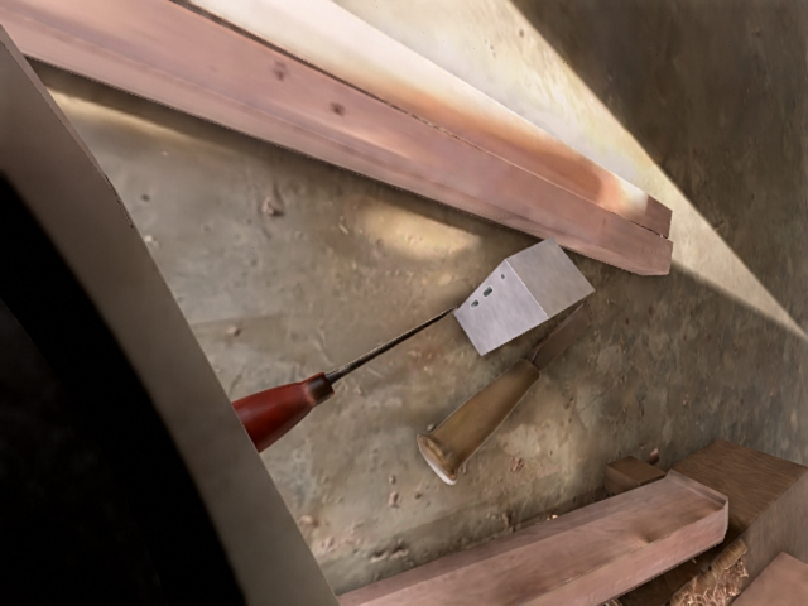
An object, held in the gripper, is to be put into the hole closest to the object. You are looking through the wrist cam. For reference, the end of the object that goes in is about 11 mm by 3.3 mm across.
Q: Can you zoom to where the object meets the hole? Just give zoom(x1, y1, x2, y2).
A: zoom(380, 250, 510, 380)
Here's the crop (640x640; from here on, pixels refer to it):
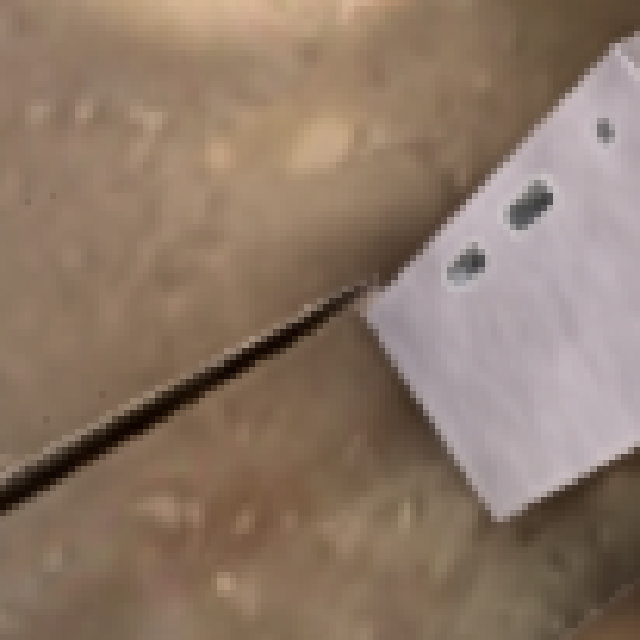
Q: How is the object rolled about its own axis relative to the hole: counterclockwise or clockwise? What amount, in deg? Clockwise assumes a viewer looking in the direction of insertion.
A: Unclear from this view: somewhere between 25° clockwise and 5° counterclockwise. I'd look again from closer, or from another side.
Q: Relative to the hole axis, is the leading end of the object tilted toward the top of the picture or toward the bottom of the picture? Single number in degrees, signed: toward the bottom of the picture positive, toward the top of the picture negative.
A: -1
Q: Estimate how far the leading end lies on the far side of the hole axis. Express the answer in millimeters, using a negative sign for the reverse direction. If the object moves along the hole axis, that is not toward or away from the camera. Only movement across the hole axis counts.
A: -0.1
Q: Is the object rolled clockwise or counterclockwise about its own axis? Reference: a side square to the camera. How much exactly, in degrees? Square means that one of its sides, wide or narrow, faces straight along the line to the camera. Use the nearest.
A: Can't tell exactly from this view: probably between 15° clockwise and 15° counterclockwise. I'd look again from closer, or from another side.
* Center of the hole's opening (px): (528, 206)
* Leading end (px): (378, 283)
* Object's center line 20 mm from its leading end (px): (252, 351)
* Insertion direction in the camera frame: [0.85, -0.40, 0.35]
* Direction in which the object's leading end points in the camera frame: [0.84, -0.42, 0.34]
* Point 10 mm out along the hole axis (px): (471, 235)
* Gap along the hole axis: 25.8 mm
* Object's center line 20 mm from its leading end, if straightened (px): (251, 348)
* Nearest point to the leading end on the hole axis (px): (377, 283)
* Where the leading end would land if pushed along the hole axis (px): (529, 206)
